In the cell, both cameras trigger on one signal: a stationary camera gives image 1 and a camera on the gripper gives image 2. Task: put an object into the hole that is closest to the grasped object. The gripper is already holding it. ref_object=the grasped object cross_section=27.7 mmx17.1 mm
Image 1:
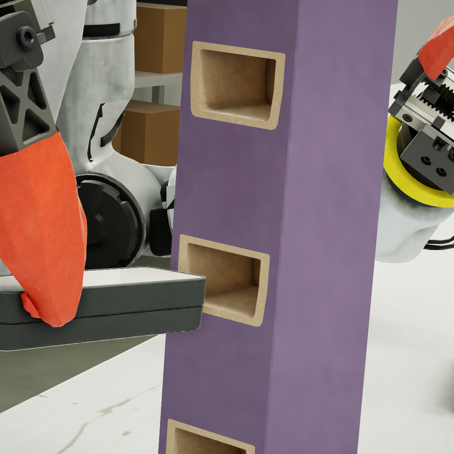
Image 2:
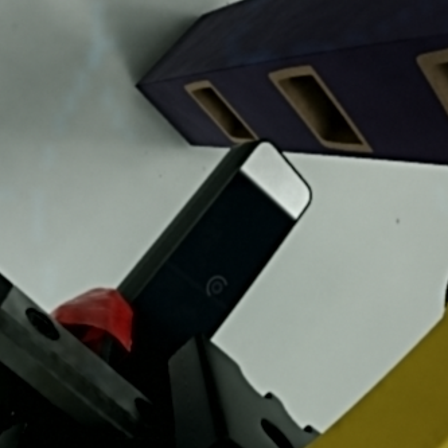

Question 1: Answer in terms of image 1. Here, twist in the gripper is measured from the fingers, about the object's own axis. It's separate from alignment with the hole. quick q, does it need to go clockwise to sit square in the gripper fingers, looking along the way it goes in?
no
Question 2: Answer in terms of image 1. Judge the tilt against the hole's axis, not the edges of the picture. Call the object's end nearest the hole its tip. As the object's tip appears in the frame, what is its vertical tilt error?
Tip tilted down
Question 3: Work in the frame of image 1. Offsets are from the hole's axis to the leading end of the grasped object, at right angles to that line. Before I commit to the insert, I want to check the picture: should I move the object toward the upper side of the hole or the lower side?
Move it toward the upper side in the picture.
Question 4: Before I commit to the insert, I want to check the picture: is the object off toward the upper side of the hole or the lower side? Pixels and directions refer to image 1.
It's off toward the lower side in the picture.
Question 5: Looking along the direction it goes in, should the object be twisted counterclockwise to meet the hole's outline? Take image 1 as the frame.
No.
